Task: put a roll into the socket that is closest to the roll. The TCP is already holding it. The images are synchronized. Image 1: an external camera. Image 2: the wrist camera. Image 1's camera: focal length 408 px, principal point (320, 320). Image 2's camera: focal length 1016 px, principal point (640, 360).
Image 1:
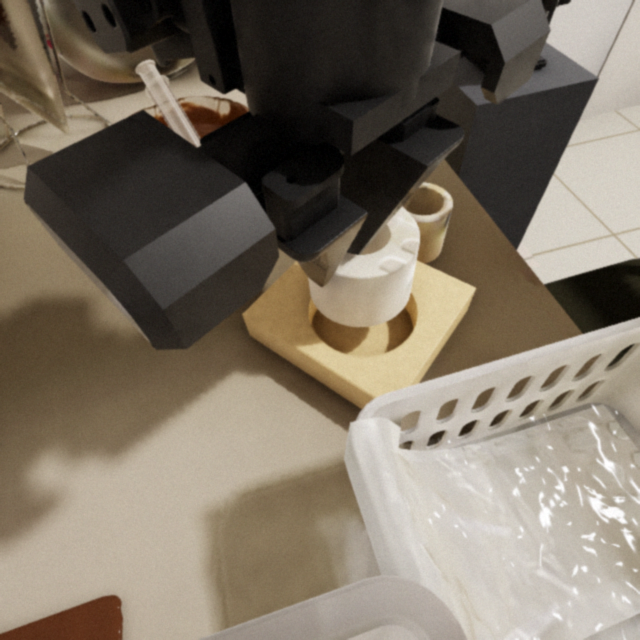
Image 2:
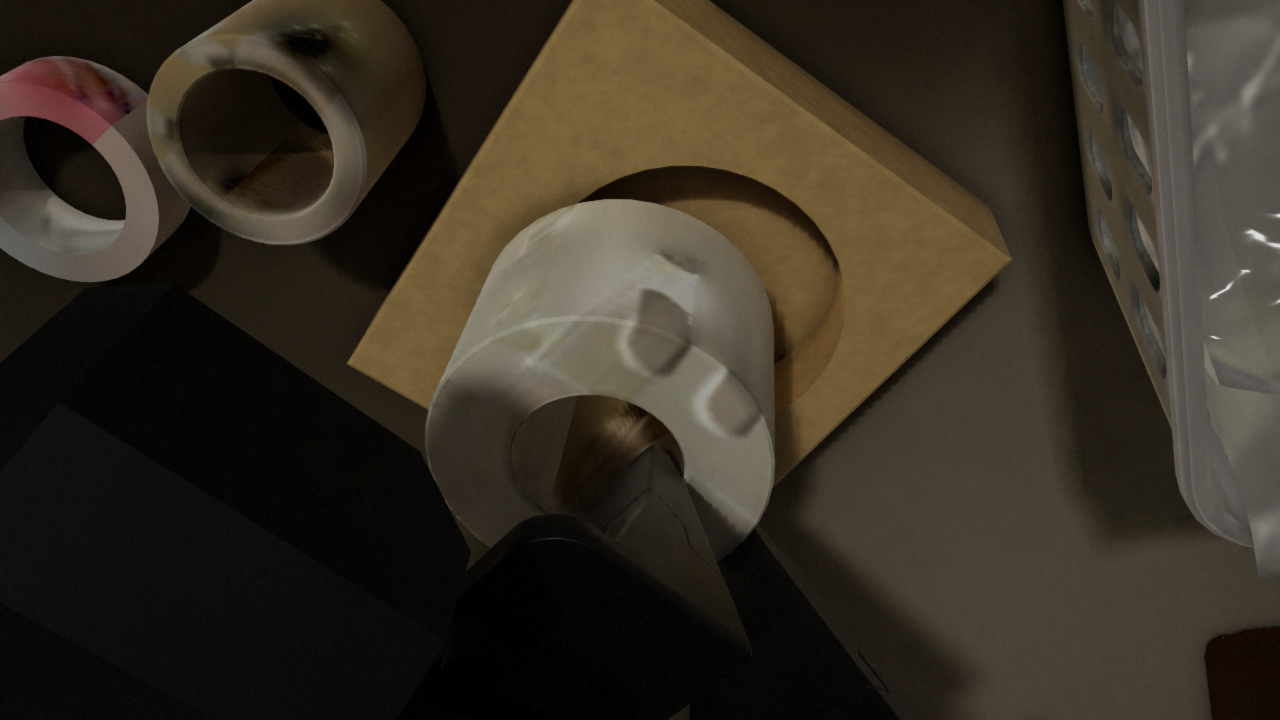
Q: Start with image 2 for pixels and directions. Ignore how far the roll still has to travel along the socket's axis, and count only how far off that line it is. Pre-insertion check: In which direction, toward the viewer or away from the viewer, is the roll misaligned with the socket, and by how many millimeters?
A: Away from the viewer, 3.2 mm

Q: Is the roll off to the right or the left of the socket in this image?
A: The left
